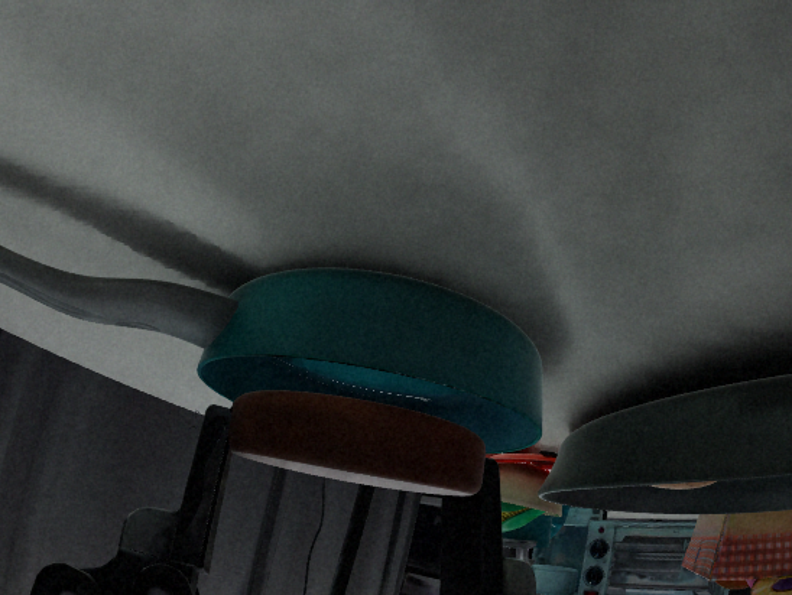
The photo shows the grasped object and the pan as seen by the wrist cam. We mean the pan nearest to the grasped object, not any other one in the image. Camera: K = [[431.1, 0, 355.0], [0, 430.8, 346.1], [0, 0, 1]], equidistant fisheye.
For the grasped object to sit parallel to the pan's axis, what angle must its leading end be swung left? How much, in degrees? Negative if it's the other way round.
-1
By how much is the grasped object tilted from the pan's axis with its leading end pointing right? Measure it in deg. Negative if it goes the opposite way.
-1
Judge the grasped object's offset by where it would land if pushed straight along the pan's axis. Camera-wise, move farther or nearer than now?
Farther
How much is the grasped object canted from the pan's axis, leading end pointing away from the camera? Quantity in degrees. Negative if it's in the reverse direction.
0
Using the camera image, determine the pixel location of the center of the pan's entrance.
[365, 419]
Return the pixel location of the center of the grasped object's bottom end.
[361, 425]
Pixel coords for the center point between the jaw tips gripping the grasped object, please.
[355, 429]
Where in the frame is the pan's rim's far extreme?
[360, 441]
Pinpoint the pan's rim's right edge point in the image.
[523, 447]
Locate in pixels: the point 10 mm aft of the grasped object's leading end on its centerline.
[354, 464]
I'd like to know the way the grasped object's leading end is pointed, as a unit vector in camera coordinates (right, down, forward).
[0.18, -0.93, 0.34]
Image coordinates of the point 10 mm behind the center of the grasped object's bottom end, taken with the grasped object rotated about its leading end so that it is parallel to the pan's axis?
[353, 464]
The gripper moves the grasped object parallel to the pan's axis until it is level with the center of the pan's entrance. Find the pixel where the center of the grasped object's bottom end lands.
[367, 395]
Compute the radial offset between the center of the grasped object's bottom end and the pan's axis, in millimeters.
32.5 mm
